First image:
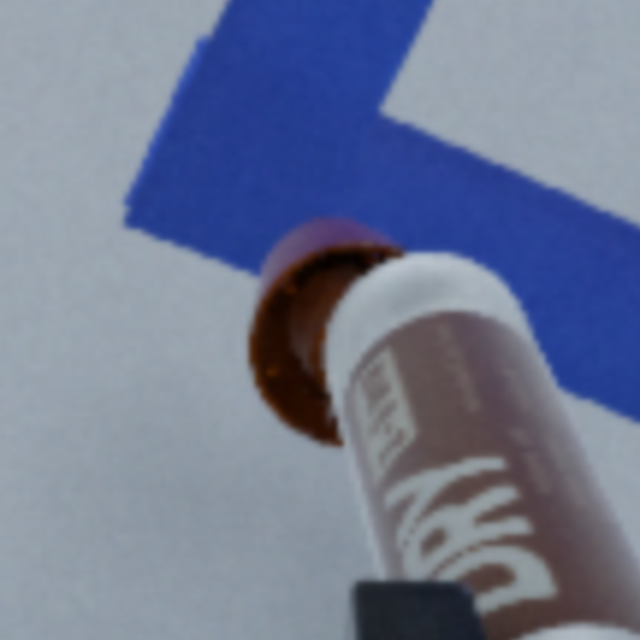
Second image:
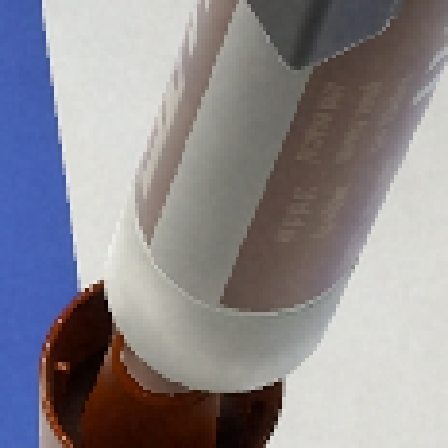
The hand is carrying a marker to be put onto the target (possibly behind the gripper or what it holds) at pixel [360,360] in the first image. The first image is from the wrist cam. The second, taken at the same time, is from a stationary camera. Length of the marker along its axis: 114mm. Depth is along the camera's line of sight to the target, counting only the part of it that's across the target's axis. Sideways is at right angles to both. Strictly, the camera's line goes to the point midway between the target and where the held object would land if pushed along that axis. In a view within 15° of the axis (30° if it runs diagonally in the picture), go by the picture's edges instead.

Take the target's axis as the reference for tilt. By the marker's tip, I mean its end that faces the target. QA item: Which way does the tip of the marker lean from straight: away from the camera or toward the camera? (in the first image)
The tip leans 3° toward the camera.
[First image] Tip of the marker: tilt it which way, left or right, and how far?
2° to the left
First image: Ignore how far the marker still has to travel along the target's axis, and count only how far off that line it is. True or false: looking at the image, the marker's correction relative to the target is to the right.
False
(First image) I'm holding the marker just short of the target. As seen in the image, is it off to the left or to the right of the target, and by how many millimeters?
To the right, 5.5 mm
